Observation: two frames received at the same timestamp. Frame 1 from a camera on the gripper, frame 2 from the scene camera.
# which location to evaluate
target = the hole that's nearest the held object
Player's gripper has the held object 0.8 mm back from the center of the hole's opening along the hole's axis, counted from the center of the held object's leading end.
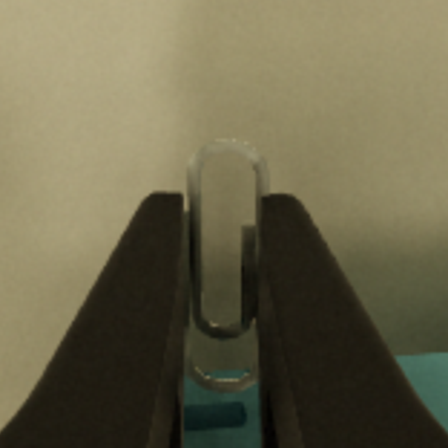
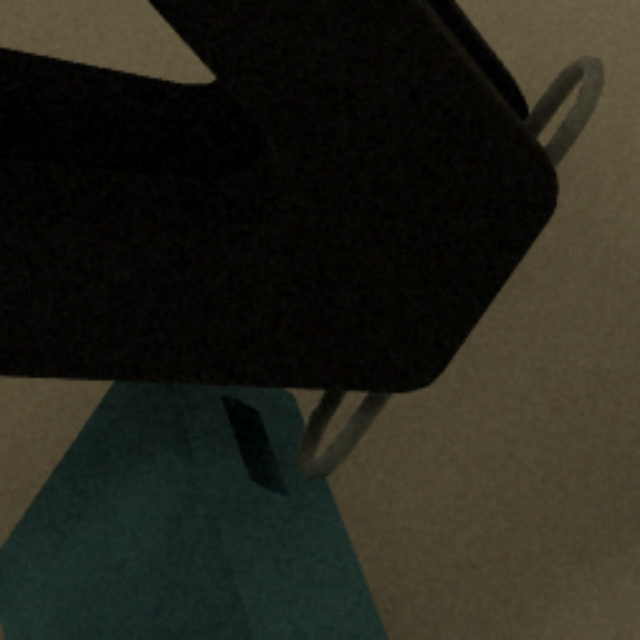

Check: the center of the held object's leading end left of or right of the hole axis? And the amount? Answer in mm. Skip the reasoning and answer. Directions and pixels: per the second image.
Right, 3 mm

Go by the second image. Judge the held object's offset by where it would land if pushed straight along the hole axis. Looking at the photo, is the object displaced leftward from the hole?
No

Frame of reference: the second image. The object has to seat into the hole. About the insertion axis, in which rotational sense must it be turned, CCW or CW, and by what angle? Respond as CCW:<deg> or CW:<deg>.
CCW:11

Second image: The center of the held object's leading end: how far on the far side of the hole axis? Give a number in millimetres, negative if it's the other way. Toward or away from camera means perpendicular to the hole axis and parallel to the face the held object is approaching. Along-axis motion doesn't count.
-2

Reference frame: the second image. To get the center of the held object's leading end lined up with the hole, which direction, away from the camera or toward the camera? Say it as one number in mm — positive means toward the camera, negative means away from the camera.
-2

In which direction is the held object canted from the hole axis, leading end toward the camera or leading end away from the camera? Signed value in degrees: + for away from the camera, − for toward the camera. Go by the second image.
0

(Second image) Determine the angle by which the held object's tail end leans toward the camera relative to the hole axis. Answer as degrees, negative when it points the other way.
0

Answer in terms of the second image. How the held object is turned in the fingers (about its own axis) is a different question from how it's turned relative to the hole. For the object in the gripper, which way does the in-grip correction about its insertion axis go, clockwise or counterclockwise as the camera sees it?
counterclockwise

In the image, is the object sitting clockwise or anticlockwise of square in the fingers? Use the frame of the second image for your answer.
clockwise
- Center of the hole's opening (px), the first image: (193, 417)
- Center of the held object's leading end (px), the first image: (221, 391)
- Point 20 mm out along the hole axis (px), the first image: (191, 253)
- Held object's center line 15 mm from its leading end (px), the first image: (221, 269)
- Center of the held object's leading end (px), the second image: (300, 472)
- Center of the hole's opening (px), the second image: (254, 444)
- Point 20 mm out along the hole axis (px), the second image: (450, 162)
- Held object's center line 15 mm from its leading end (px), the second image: (451, 262)
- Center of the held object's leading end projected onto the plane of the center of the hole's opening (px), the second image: (292, 484)
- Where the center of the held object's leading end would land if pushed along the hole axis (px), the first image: (221, 397)

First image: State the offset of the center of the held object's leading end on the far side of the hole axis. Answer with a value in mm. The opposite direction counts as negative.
2
